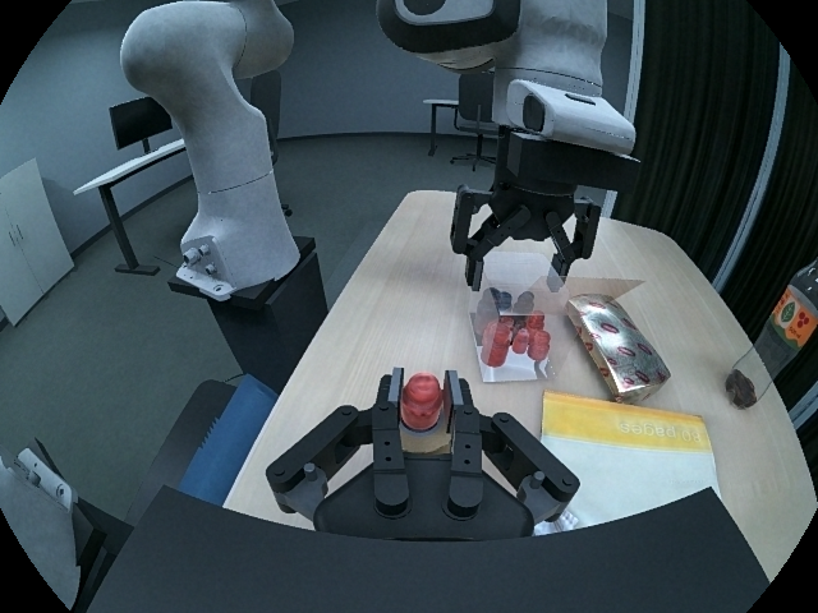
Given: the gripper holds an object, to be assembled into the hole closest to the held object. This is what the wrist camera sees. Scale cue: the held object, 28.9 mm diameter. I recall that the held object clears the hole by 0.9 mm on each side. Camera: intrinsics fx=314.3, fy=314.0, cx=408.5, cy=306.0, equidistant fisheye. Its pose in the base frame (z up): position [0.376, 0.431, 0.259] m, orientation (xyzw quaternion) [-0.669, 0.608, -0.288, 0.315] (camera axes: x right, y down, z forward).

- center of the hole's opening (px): (419, 415)
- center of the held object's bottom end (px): (420, 412)
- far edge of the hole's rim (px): (420, 399)
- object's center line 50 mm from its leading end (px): (423, 386)
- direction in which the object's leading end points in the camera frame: [-0.01, 0.62, 0.78]
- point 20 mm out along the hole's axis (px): (420, 401)
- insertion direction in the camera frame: [0.00, 0.77, 0.64]
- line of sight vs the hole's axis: 31 deg
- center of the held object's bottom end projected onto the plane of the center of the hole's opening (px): (420, 415)
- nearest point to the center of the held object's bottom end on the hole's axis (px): (419, 411)
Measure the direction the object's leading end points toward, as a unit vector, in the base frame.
[0.20, 0.03, -0.98]
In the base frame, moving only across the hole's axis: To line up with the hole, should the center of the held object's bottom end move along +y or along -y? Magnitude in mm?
+y, 0.4 mm
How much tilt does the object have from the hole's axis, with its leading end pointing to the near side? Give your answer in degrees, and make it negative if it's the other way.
-12
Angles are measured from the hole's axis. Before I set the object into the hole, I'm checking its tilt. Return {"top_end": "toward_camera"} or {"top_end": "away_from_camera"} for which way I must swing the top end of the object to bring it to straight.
{"top_end": "away_from_camera"}
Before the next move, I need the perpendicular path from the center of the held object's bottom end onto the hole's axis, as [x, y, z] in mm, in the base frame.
[0.3, 0.4, 0.0]
